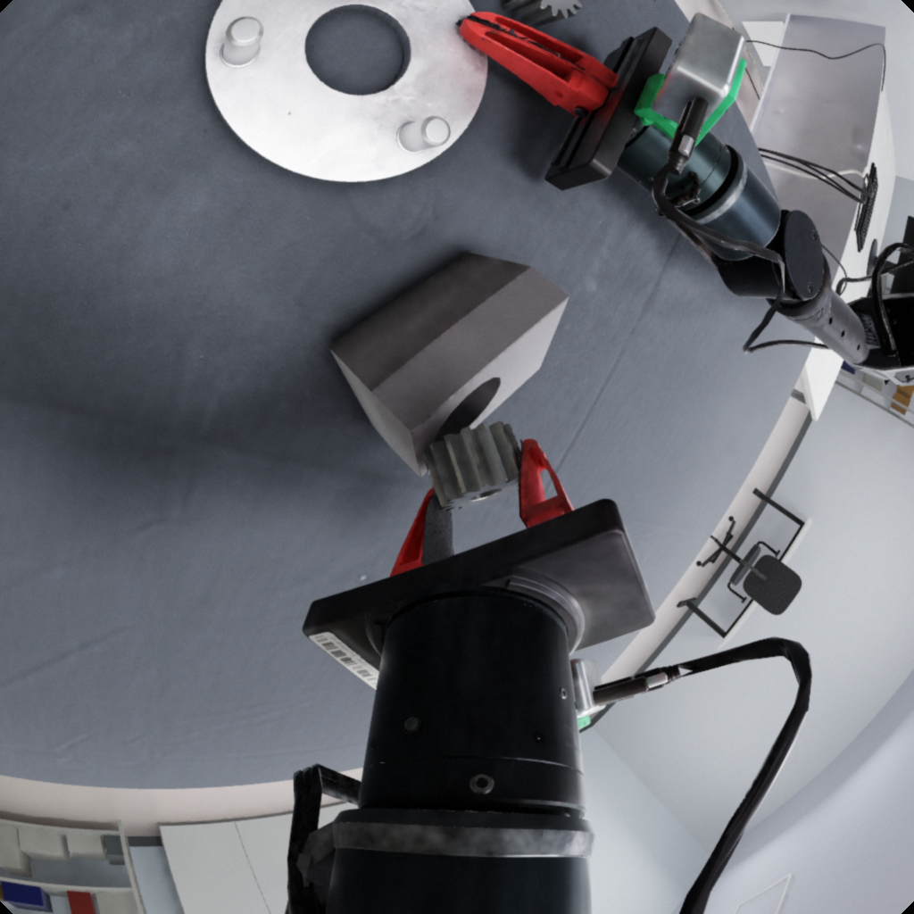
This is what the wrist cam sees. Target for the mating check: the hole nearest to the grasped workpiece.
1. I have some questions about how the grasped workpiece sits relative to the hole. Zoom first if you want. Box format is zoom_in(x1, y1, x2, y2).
zoom_in(330, 340, 530, 540)
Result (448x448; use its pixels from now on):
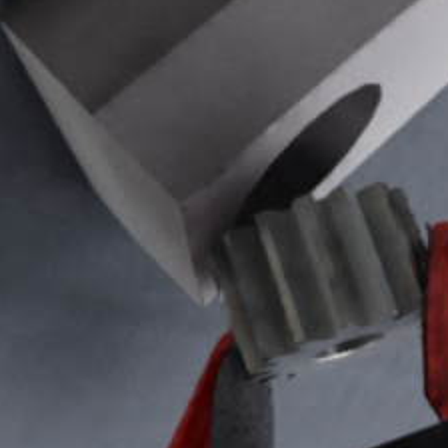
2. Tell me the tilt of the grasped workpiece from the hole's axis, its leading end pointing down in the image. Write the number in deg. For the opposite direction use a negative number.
-25
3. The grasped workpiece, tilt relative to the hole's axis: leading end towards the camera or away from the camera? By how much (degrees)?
8° away
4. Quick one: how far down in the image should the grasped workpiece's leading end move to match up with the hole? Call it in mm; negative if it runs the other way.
-10.0
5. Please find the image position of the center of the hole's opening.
(309, 162)
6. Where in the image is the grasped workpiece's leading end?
(307, 228)
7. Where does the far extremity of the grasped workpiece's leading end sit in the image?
(326, 250)
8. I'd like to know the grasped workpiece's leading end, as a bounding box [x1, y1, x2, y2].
[207, 180, 405, 269]
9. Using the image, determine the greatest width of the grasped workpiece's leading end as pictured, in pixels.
207
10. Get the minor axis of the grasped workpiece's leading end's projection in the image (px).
60
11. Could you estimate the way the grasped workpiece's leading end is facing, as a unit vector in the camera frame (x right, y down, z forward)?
[-0.31, -0.91, 0.26]
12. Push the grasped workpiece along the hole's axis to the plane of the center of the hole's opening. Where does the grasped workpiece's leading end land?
(275, 197)
